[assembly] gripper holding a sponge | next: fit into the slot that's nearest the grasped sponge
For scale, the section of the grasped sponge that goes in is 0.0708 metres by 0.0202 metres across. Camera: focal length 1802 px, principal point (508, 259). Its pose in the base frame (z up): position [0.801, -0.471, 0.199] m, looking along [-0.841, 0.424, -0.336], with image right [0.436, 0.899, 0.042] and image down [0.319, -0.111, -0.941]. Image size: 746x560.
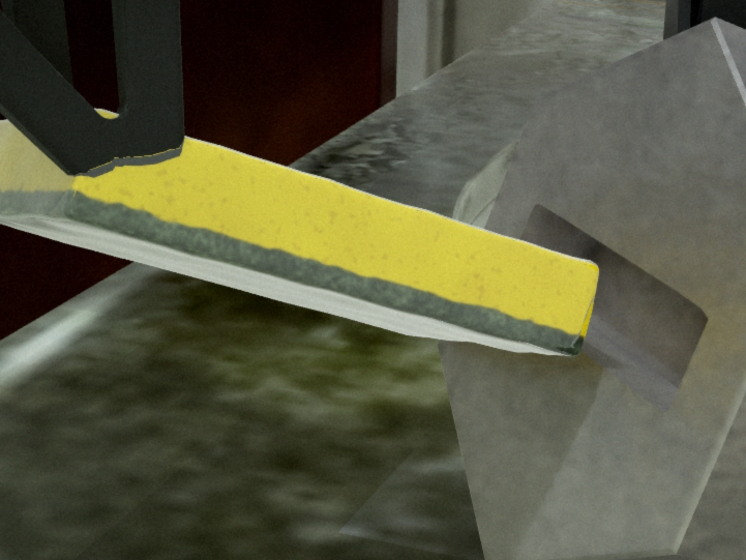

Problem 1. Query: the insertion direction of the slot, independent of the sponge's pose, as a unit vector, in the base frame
[0.00, 0.93, -0.37]

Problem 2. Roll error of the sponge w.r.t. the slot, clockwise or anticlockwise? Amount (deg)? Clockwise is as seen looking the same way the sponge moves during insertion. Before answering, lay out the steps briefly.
Across its leading end, its midline runs from (491, 349) to (512, 257)
Matched to the slot, that would run from (484, 346) to (519, 260)
So it's rolled about 17° anticlockwise
Final answer: Anticlockwise, 17 degrees

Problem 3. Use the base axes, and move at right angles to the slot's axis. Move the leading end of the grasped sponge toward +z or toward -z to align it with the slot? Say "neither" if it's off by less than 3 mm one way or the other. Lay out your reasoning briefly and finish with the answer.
Move toward the bottom of the picture ≈ -6.0 mm, along [0.20, -0.36, -0.91]
Move away from the viewer ≈ -23.8 mm, along [-0.98, -0.07, -0.19]
z: -6.0 × -0.91 + -23.8 × -0.19 = 10.0 mm
Final answer: +z

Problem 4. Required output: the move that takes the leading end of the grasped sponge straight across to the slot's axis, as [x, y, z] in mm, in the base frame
[22.1, 3.9, 9.9]

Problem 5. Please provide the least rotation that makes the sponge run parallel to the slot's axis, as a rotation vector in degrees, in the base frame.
[0, 0, 0]

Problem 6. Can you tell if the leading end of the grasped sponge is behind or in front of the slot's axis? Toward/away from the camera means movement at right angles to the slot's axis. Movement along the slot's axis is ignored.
Behind

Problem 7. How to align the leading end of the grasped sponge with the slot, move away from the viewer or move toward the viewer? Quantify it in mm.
Toward, 23.8 mm

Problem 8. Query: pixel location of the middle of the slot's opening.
(596, 300)

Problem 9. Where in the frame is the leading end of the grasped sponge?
(501, 303)

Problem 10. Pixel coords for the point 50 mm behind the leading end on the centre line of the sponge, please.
(292, 243)

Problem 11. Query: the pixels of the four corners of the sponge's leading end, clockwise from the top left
(431, 252), (607, 262), (584, 362), (411, 338)

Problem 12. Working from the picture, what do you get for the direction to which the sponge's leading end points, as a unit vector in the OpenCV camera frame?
[0.82, 0.25, 0.52]

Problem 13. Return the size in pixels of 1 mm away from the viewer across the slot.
2.8

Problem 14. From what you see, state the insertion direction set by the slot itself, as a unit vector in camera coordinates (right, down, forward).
[0.82, 0.24, 0.52]

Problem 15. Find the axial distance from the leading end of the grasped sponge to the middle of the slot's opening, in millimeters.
6.7 mm

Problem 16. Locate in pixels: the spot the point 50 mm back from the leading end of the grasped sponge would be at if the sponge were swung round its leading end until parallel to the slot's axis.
(292, 244)

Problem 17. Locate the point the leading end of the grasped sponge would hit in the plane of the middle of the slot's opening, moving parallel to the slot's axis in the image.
(527, 310)
